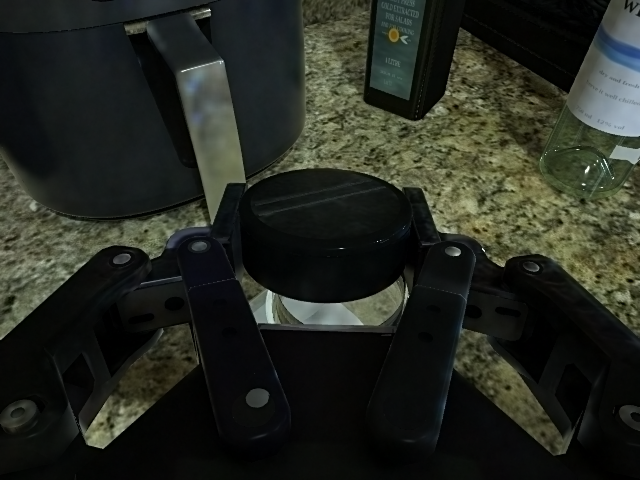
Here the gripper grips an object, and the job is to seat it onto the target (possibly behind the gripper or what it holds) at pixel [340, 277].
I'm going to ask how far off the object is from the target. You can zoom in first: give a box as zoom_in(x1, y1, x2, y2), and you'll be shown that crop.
zoom_in(110, 100, 460, 450)
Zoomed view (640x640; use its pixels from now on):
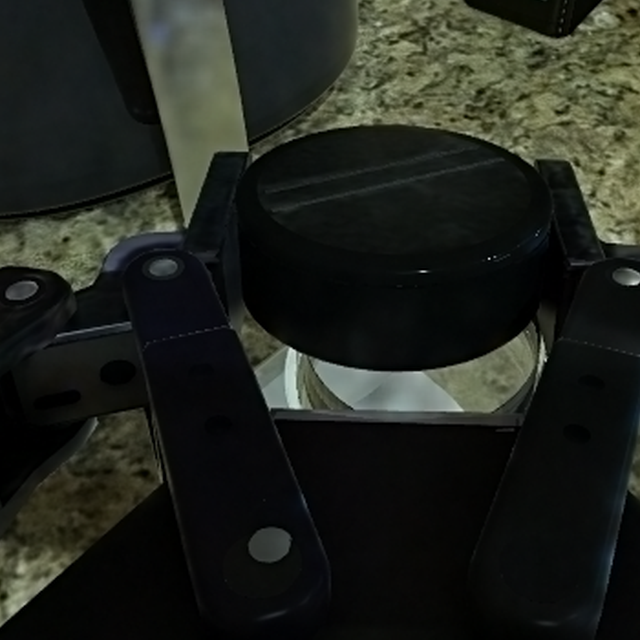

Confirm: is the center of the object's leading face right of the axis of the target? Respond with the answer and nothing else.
No

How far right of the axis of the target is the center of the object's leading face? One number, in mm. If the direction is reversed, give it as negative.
-6.1

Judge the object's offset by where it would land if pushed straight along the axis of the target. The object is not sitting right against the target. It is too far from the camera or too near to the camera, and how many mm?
Too far from the camera, by 0.7 mm.

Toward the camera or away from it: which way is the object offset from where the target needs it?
Away

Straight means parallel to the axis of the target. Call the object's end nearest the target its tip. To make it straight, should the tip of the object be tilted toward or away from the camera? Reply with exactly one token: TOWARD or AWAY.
AWAY

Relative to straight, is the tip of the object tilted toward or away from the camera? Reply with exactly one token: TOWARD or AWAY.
TOWARD
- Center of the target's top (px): [421, 323]
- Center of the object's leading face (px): [391, 278]
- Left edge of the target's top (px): [295, 318]
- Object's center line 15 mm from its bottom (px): [393, 206]
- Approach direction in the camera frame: [-0.01, 0.66, 0.75]
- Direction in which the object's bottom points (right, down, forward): [-0.02, 0.85, 0.52]
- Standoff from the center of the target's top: 12.4 mm
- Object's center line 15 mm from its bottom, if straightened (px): [392, 222]
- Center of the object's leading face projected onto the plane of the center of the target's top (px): [390, 319]
